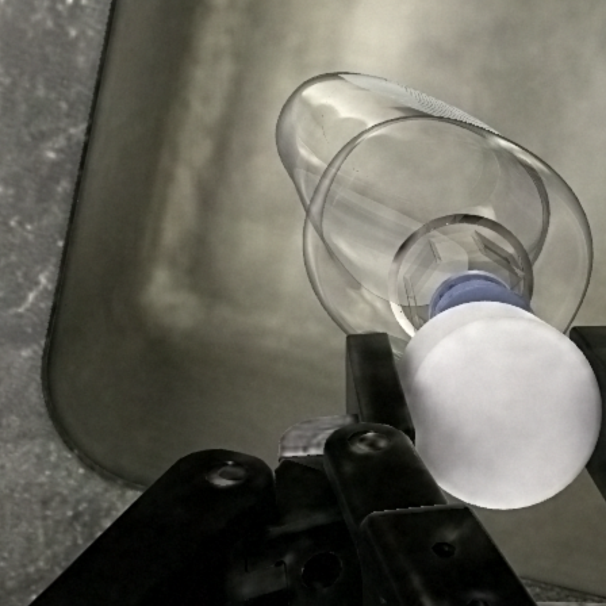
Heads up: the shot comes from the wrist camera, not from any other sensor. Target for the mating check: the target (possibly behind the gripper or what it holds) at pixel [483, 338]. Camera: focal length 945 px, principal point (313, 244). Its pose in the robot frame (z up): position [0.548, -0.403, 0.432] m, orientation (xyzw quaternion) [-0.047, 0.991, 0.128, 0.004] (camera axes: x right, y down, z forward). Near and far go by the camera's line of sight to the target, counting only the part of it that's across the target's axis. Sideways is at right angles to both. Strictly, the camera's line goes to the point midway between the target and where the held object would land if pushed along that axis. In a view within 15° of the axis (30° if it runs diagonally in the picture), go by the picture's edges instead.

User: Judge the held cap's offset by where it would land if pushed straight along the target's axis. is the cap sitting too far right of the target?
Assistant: no
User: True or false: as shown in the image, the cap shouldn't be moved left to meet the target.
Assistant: True
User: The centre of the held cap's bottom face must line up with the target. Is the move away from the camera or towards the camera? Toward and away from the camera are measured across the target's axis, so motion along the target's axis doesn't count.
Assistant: towards
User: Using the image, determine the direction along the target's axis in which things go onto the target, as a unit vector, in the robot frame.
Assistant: [0.00, 0.00, -1.00]
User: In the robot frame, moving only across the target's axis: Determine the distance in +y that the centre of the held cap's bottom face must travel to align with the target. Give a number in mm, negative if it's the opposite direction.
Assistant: -6.0
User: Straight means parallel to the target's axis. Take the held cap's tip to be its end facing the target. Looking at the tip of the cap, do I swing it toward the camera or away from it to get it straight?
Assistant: Toward
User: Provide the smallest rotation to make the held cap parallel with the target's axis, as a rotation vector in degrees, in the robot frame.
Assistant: [-11, 2, 0]
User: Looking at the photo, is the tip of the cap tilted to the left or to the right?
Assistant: To the left.
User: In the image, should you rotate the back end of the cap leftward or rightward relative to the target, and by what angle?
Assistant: Leftward, 7°
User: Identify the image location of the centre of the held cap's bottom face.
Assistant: (483, 390)
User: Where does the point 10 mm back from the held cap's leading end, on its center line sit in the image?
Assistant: (496, 403)
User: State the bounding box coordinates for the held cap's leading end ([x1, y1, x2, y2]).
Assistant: [394, 301, 572, 478]
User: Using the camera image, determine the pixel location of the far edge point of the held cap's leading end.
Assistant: (518, 471)
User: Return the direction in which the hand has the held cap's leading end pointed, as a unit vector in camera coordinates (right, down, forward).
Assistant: [-0.03, -0.07, 1.00]
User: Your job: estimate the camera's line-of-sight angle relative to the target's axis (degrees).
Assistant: 22
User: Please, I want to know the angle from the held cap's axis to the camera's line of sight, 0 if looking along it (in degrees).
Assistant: 17
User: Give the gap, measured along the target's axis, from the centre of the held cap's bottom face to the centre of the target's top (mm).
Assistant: 10.4
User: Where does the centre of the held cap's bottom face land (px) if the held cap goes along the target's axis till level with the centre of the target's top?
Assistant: (475, 368)
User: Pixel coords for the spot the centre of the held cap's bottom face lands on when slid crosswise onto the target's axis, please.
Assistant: (493, 359)
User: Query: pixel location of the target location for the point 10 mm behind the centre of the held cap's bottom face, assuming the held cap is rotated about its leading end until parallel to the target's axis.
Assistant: (492, 414)
